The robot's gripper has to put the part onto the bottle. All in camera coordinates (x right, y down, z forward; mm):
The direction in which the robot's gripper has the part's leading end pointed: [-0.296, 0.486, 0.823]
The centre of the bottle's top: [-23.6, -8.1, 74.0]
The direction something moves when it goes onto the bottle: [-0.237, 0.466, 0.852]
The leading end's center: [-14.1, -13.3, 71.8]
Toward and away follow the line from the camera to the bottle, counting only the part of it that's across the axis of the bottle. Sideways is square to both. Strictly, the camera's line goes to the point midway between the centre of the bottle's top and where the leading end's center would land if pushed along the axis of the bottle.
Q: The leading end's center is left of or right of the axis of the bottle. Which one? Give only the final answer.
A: Right
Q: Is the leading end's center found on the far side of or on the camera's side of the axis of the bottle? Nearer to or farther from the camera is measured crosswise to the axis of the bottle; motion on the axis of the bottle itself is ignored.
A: Far side
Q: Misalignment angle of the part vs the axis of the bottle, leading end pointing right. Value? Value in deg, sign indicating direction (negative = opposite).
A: -4
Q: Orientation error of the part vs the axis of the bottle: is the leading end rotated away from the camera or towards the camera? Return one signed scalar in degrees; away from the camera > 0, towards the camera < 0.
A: -1
